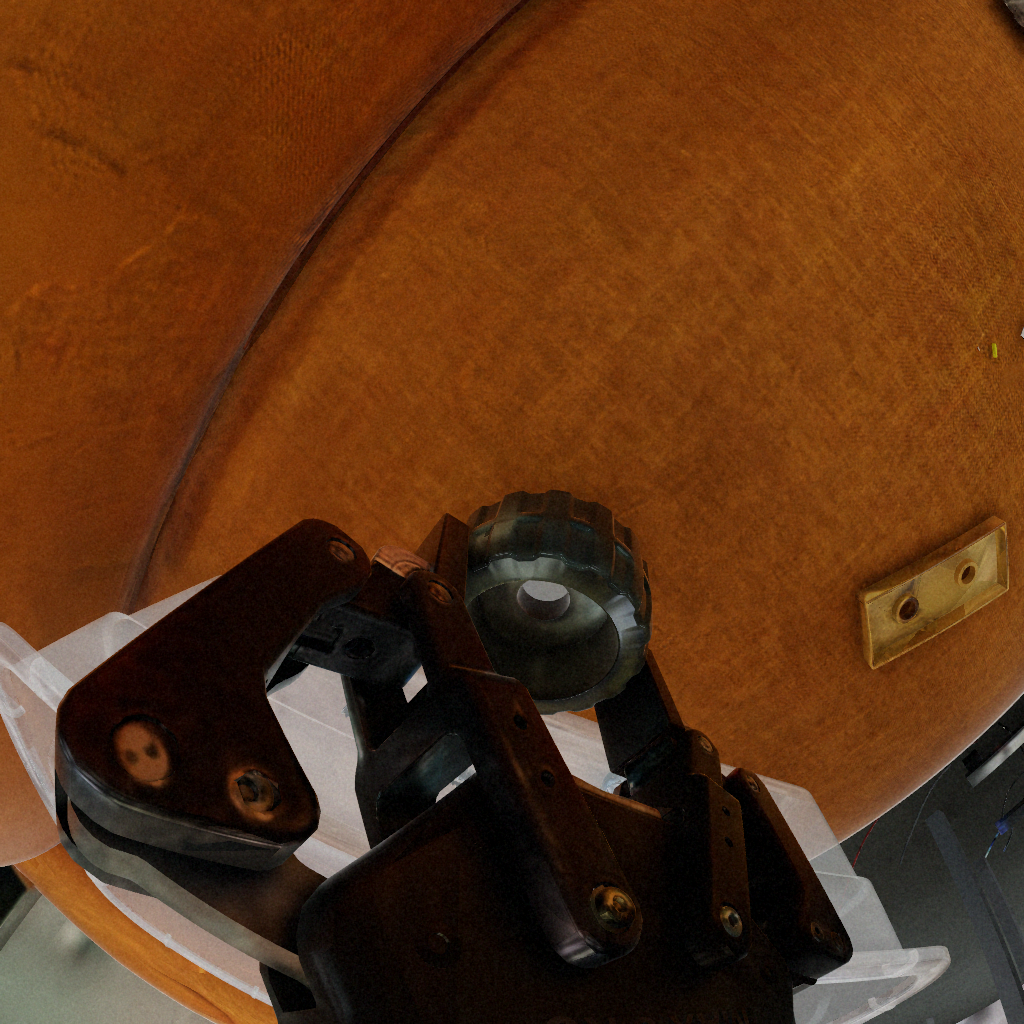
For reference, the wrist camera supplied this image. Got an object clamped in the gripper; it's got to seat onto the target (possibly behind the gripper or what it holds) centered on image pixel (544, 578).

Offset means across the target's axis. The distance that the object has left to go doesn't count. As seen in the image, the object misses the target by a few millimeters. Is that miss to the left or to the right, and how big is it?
To the right, 1 mm
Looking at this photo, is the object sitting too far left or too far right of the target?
It's sitting too far right.
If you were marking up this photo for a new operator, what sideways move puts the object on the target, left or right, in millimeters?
Left, 1 mm
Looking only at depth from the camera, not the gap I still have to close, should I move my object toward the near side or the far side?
Toward the far side.
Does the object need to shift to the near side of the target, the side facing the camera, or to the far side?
far
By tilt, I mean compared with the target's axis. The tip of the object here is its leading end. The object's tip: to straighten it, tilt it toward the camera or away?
Away, by 8°.
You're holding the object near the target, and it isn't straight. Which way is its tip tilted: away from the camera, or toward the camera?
toward
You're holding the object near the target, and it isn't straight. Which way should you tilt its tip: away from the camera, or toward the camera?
away
